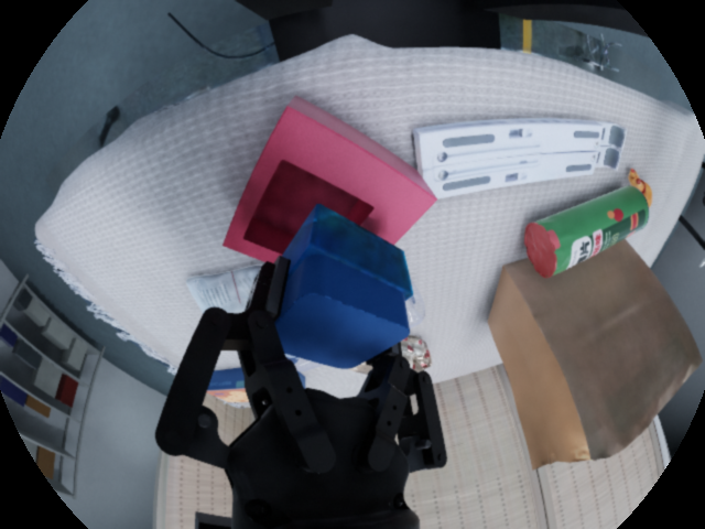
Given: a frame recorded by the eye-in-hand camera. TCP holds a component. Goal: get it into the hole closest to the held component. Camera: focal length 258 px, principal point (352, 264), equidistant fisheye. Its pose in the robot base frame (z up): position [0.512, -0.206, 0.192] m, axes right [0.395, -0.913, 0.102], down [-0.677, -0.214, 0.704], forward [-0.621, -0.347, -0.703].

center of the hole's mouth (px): (305, 222)
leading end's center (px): (335, 261)
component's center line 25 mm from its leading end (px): (334, 290)
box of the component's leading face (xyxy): [272, 202, 405, 302]
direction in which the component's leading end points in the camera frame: [-0.01, -0.71, 0.71]
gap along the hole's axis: 21.2 mm
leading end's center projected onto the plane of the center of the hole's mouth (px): (334, 240)
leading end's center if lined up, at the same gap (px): (303, 243)
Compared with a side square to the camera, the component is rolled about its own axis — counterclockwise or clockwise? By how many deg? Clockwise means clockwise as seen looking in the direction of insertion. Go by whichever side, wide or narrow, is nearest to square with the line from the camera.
30° clockwise
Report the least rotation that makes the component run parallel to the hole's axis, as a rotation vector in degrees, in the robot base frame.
[5, 2, 0]
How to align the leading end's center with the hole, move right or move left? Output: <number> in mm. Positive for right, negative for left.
-20.1
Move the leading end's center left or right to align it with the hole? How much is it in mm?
20.1 mm left
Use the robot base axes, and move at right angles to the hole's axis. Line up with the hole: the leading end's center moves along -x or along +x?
+x
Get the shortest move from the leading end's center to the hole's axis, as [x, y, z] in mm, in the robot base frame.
[8.4, 24.3, 0.0]
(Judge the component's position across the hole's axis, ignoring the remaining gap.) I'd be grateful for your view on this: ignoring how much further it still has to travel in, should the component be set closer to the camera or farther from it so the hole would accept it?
closer
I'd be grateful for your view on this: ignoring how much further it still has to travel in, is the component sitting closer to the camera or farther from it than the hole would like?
farther
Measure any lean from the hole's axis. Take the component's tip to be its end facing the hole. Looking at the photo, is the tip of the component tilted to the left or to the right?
To the right.
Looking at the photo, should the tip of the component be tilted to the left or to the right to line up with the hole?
To the left.
